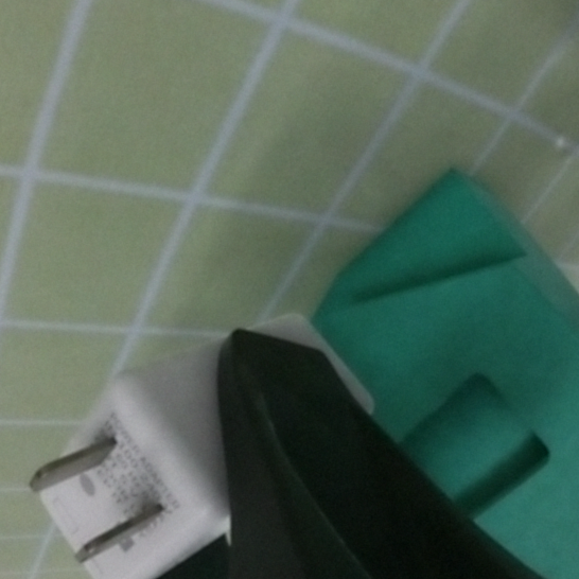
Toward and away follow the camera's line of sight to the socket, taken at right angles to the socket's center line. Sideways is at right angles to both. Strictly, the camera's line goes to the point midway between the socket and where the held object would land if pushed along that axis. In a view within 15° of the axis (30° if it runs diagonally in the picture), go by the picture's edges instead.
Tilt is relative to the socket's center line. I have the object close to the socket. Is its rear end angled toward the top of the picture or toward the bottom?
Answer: Bottom
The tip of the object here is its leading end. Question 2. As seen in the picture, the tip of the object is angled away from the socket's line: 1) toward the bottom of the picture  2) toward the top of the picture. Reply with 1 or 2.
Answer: 2
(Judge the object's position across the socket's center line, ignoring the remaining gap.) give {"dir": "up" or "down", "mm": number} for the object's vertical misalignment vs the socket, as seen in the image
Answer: {"dir": "up", "mm": 33.3}
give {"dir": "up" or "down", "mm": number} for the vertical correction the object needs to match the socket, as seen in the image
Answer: {"dir": "down", "mm": 33.3}
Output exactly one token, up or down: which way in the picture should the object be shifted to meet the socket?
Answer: down
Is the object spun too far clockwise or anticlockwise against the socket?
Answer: clockwise
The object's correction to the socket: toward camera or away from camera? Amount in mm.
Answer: Toward camera, 13.1 mm.
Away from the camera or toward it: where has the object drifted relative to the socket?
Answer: Away from it
